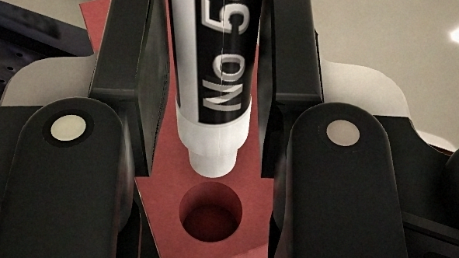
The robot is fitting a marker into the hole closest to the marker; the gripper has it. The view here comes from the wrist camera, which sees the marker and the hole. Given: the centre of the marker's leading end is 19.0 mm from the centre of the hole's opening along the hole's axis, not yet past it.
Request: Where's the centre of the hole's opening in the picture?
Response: (210, 210)

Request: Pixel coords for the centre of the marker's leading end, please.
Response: (212, 157)

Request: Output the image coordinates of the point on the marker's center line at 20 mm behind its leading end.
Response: (213, 107)

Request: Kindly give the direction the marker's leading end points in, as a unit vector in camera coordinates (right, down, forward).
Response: [-0.04, 0.63, 0.78]

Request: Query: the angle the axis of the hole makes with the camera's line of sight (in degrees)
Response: 20

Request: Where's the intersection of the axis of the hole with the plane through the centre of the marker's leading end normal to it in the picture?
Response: (211, 184)

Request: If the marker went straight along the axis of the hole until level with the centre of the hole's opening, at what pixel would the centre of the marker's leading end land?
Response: (212, 186)

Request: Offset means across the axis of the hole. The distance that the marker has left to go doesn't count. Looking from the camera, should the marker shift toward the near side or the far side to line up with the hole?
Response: Near side

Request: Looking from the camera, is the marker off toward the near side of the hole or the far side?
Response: Far side

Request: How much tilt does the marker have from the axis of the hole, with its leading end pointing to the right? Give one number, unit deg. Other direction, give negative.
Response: 0

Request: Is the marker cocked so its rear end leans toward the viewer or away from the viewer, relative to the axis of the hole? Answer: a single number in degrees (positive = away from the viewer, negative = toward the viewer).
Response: 9
